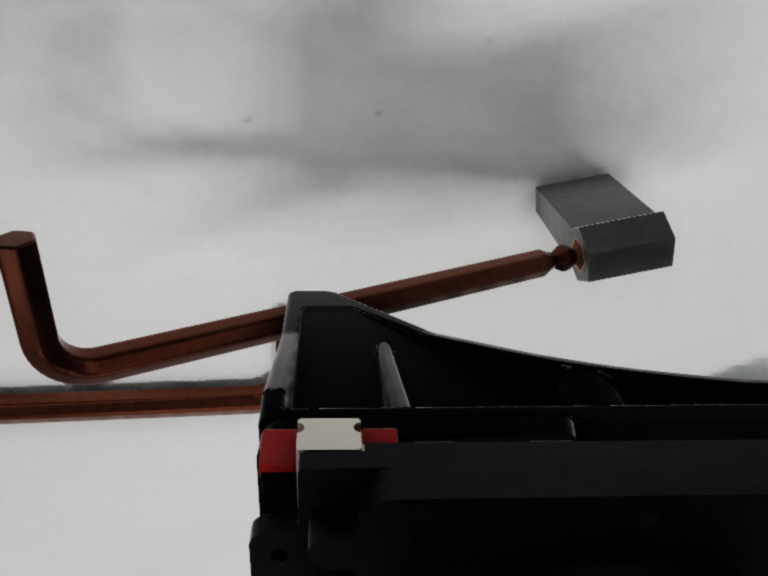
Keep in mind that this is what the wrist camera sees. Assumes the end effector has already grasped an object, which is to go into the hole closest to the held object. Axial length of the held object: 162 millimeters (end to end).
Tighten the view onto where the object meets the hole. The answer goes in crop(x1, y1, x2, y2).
crop(480, 200, 600, 320)
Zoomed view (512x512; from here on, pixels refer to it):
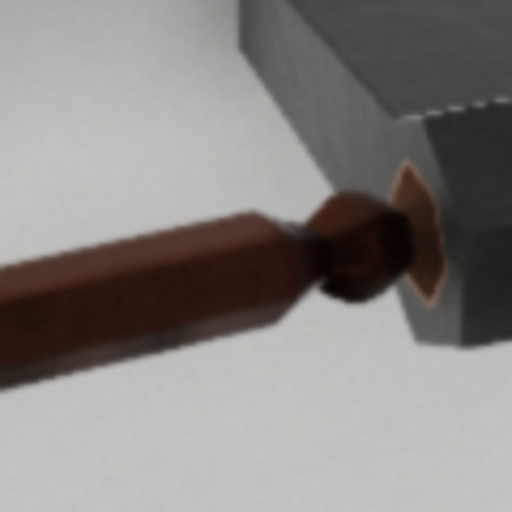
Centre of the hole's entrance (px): [417, 233]
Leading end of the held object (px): [396, 237]
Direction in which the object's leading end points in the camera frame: [0.89, -0.19, 0.42]
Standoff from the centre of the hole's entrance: 2 mm
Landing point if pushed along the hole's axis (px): [417, 233]
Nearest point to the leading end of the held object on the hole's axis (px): [397, 237]

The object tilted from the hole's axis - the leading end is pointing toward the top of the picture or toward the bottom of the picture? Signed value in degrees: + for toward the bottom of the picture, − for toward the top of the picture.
-1

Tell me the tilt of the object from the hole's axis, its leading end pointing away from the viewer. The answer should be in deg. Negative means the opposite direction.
22
